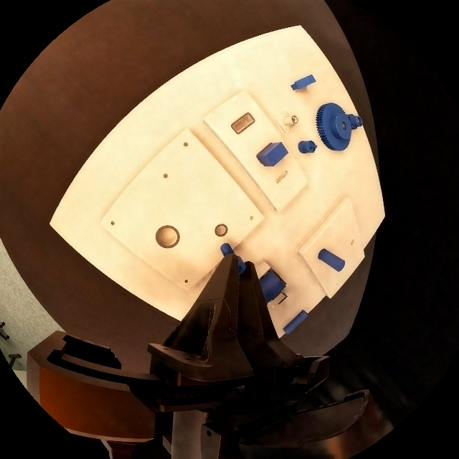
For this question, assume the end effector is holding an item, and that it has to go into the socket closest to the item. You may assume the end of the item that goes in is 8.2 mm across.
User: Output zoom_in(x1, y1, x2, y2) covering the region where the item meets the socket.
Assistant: zoom_in(170, 190, 270, 290)
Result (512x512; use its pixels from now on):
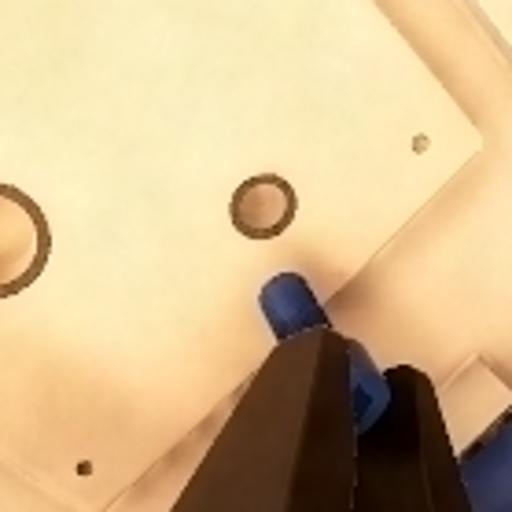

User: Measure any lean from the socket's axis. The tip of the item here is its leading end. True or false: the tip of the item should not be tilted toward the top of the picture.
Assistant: True

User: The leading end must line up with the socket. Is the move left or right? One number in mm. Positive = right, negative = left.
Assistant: 4.1

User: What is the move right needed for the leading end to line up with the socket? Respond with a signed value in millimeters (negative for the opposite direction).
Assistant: 4.1

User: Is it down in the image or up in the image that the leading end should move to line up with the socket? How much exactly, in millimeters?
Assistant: Up, 4.5 mm

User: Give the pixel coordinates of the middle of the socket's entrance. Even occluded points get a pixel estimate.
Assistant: (263, 207)

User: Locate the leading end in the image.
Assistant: (282, 293)

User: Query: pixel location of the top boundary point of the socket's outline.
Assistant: (263, 183)

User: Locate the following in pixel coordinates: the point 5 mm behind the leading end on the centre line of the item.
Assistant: (292, 311)

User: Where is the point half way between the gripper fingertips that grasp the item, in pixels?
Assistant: (341, 353)

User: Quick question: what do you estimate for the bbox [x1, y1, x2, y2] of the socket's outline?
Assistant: [239, 184, 287, 230]

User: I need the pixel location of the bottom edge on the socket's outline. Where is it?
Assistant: (263, 230)

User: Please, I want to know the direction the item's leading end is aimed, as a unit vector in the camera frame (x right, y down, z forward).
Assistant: [-0.32, -0.48, 0.82]

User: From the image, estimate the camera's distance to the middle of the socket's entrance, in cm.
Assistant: 16.4 cm

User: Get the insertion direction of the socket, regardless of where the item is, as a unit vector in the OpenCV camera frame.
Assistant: [-0.30, -0.33, 0.89]

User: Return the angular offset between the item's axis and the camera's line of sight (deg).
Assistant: 39°

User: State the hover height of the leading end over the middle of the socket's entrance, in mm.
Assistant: 25.9 mm

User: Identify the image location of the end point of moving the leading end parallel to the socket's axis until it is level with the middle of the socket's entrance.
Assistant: (242, 233)
